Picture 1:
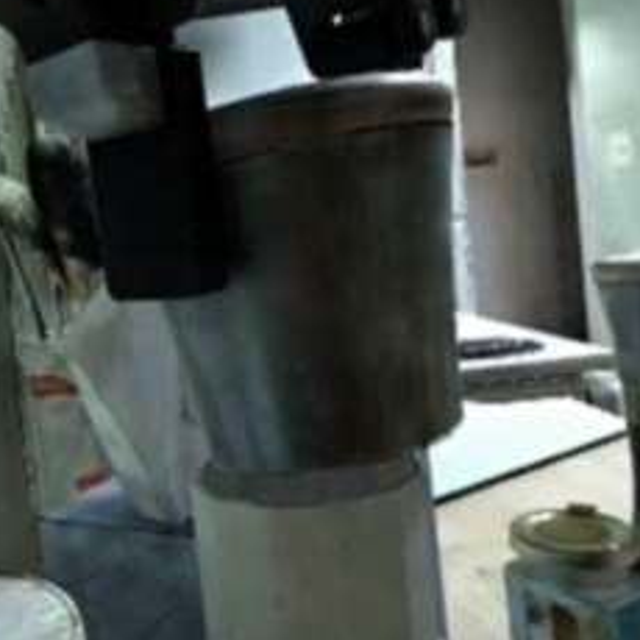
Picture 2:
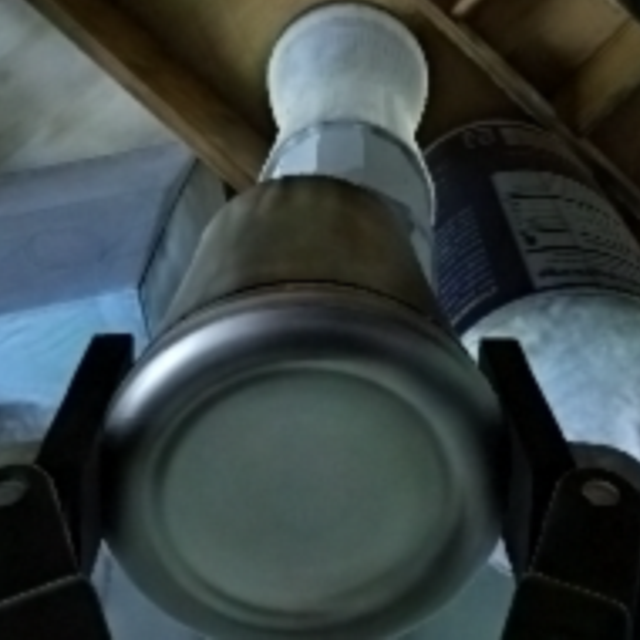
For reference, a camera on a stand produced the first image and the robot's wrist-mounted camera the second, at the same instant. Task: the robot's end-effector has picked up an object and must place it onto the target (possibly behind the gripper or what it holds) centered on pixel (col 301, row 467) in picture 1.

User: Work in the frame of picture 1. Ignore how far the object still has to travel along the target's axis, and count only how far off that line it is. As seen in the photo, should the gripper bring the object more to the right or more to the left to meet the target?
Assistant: It should bring it more to the left.

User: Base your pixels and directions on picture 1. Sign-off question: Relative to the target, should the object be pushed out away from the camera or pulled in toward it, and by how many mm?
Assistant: In toward the camera, 5.7 mm

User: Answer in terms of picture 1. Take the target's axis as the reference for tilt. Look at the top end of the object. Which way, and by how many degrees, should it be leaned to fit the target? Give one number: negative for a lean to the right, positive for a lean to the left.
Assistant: -5°

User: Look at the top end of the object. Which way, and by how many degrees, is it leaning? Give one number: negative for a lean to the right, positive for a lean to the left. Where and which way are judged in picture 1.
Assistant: +5°
